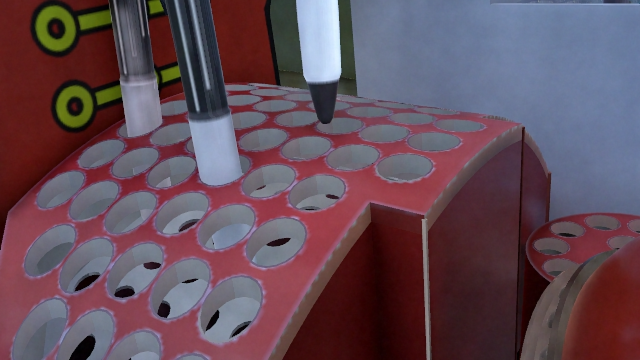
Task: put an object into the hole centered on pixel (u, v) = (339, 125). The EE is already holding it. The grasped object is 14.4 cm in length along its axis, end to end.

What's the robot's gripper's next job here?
Swing the object's top 6 degrees to the near side, pivoting on its leading end. Move the object 3.6 mm right and 5.3 mm to the far side. Then slide it straight in.
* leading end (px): [326, 123]
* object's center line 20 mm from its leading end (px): [320, 48]
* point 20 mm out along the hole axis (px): [334, 55]
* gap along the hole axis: 2.9 mm
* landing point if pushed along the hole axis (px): [326, 132]
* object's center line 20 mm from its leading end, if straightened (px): [320, 50]
